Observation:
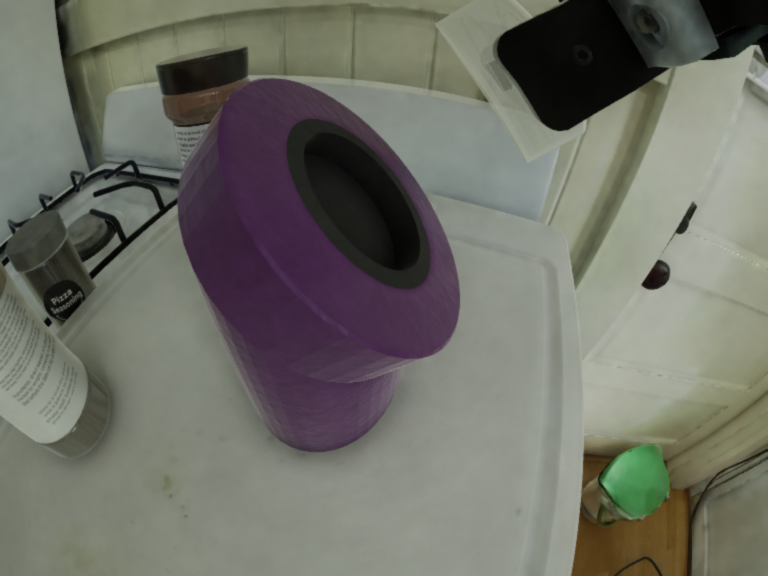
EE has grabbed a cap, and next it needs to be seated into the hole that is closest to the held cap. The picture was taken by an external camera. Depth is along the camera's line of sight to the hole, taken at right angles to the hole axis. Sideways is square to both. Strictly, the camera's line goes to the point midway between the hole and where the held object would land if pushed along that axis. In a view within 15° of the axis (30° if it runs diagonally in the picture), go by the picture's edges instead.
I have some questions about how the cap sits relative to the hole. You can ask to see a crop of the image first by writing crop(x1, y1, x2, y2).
crop(220, 0, 630, 410)
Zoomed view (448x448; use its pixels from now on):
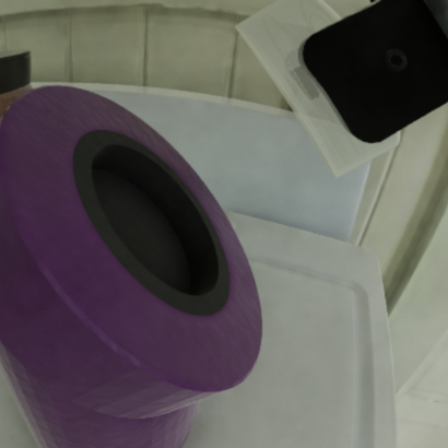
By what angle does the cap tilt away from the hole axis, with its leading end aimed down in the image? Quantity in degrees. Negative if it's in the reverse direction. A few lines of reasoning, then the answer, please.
Leading end at x=288, y=100
10 mm back along its center line: x=323, y=81
If it were straight, that would be at x=321, y=79
The difference has a component of 2.3 px down in the image
At about 4.22 px/mm, that's 2.3 / 4.22 = 0.5 mm
Its back end leans asin(0.5 / 10) = 3° that way, so its leading end points up in the image
=> -3
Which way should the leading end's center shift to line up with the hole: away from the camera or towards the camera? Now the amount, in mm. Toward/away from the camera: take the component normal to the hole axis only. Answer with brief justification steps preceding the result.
Leading end at x=288, y=100, hole at x=162, y=214
Gap along the axis ≈ 43.0 mm
Pushed straight in, it lands at x=156, y=195
Its miss has a component of 7.5 px away from the camera
Scale that way ≈ 1.54 px/mm
Offset = 7.5 / 1.54 = 4.9 mm
=> Towards, 4.9 mm
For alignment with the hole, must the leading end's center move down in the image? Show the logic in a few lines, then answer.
Leading end at x=288, y=100, hole at x=162, y=214
Gap along the axis ≈ 43.0 mm
Pushed straight in, it lands at x=156, y=195
Its miss has a component of 19.0 px up in the image
Scale that way ≈ 3.7 px/mm
Offset = 19.0 / 3.7 = 5.1 mm
=> Yes
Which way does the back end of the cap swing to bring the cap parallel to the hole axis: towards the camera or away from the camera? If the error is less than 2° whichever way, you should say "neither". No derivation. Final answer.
neither
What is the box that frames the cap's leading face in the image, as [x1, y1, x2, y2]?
[234, 26, 335, 178]
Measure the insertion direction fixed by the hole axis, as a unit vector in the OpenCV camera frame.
[-0.74, 0.42, 0.52]
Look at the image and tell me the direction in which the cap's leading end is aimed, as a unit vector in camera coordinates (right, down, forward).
[-0.78, 0.39, 0.49]
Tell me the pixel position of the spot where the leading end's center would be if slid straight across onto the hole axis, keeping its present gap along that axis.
x=301, y=118
